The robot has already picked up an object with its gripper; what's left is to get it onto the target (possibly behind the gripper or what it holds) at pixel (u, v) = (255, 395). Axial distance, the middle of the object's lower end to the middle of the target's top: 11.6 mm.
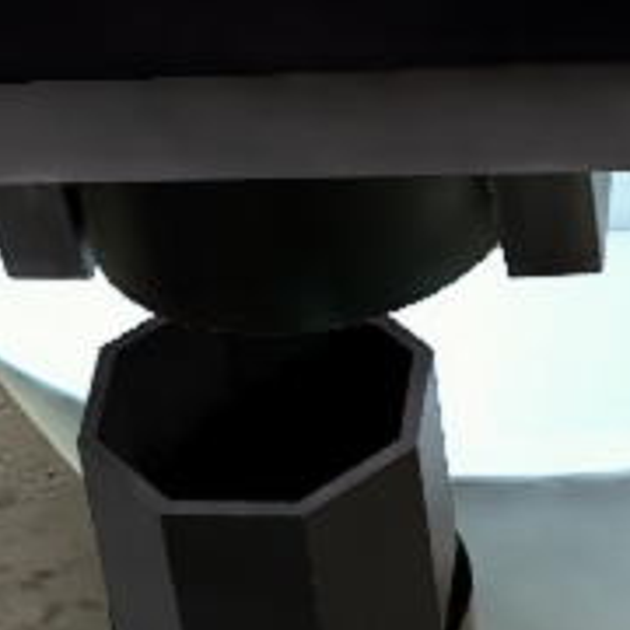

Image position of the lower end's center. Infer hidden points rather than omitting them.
x=304, y=210
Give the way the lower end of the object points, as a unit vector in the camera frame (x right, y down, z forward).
[0.15, 0.80, 0.58]
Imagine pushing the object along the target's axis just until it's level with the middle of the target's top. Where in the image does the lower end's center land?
x=321, y=321
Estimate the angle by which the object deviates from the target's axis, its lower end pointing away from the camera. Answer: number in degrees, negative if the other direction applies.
-5.9
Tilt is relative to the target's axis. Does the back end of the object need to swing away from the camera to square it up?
No
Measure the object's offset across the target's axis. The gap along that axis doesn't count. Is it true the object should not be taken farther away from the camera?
Yes
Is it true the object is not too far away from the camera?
No
